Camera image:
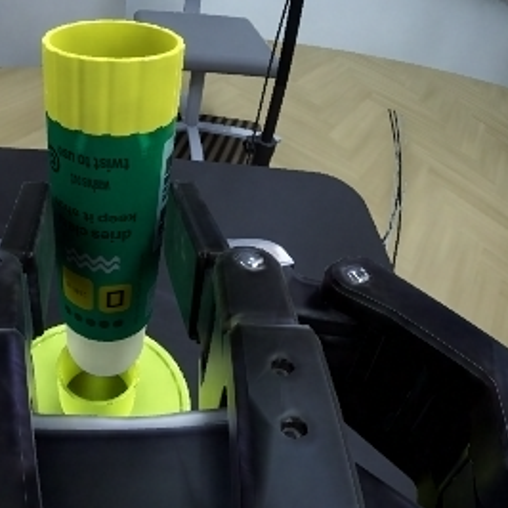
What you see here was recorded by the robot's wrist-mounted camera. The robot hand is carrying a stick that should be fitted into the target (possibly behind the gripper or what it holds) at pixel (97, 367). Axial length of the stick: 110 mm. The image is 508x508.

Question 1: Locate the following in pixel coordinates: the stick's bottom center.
(105, 348)
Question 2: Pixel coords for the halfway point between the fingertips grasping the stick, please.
(109, 215)
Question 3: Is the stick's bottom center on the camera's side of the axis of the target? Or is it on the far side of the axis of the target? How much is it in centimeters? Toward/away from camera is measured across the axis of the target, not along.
0.49 cm to the far side
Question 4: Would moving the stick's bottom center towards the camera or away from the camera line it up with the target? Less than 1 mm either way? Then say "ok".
Towards
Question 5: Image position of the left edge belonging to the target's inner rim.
(59, 366)
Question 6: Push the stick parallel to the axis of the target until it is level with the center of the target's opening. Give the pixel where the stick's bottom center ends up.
(104, 356)
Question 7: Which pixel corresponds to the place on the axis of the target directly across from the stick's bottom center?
(98, 359)
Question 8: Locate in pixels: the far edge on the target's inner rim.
(99, 335)
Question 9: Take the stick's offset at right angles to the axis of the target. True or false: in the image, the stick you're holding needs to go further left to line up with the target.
True
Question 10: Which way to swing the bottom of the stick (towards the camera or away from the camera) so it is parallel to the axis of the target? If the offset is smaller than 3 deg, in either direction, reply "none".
Away
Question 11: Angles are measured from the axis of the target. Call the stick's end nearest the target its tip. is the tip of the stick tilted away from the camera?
no
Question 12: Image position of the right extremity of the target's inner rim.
(136, 368)
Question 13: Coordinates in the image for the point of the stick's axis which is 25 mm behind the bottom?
(106, 304)
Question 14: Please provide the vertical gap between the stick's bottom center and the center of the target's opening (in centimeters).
0.60
